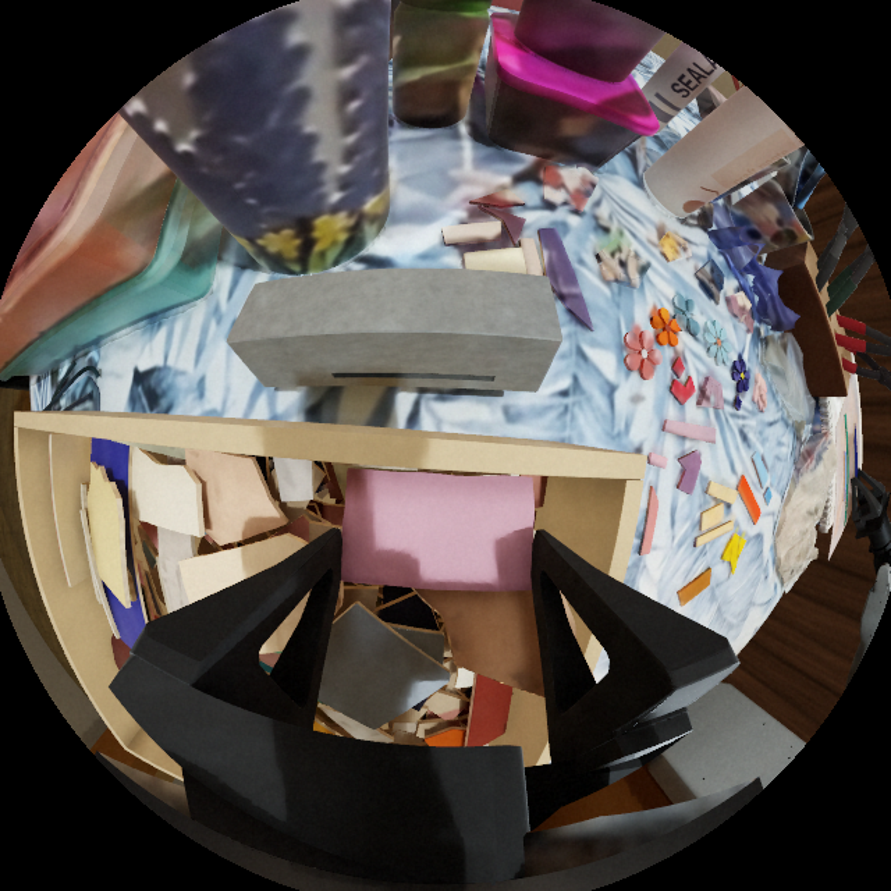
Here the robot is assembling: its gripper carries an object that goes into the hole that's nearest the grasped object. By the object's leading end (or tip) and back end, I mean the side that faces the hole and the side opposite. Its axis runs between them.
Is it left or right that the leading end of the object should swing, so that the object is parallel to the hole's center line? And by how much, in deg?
1° right

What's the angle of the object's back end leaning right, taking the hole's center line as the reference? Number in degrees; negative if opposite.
1

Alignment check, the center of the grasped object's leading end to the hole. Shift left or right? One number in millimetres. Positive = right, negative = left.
-14

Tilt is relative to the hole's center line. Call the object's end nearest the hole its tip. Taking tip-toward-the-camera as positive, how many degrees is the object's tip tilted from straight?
9 degrees

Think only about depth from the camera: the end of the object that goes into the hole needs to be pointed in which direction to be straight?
Away from the camera
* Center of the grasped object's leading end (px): (439, 473)
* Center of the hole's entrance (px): (410, 375)
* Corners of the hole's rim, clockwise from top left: (331, 372), (495, 376), (493, 381), (333, 377)
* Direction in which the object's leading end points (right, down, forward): [0.04, -0.98, 0.20]
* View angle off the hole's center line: 57°
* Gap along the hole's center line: 42 mm
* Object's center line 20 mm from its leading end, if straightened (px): (437, 527)
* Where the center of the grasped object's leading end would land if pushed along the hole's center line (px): (444, 374)
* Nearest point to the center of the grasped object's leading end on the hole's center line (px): (401, 472)
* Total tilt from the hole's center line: 9°
